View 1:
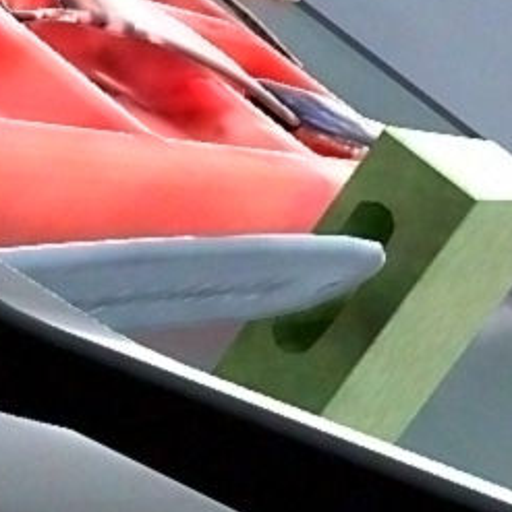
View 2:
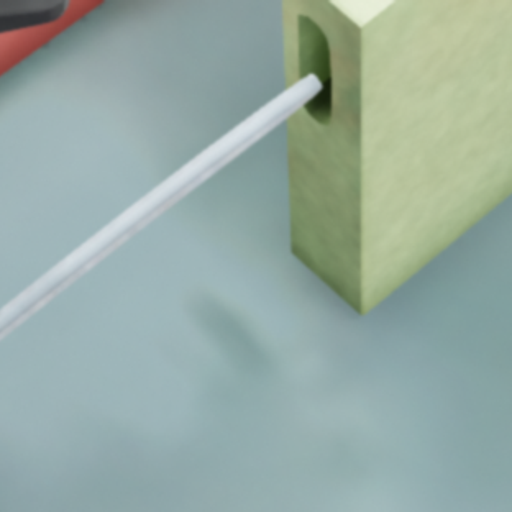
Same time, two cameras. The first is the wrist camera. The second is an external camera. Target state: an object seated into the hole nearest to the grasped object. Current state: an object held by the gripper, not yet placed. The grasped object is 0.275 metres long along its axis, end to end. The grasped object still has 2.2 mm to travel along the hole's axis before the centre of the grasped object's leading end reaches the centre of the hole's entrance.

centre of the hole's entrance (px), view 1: (333, 279)
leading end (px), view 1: (351, 278)
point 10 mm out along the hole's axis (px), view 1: (306, 282)
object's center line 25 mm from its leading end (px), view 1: (279, 282)
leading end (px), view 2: (316, 82)
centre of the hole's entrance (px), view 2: (315, 72)
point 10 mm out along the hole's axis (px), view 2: (264, 112)
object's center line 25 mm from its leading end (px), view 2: (185, 183)
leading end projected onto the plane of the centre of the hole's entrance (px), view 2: (327, 74)
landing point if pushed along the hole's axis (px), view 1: (357, 278)

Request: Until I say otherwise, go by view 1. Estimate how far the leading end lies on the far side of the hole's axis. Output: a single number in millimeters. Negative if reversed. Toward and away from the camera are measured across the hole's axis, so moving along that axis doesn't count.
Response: -3

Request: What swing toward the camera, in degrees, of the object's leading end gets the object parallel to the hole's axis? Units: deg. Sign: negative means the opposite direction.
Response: 0

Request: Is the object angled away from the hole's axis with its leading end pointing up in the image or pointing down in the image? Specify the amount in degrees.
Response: 1 degree down
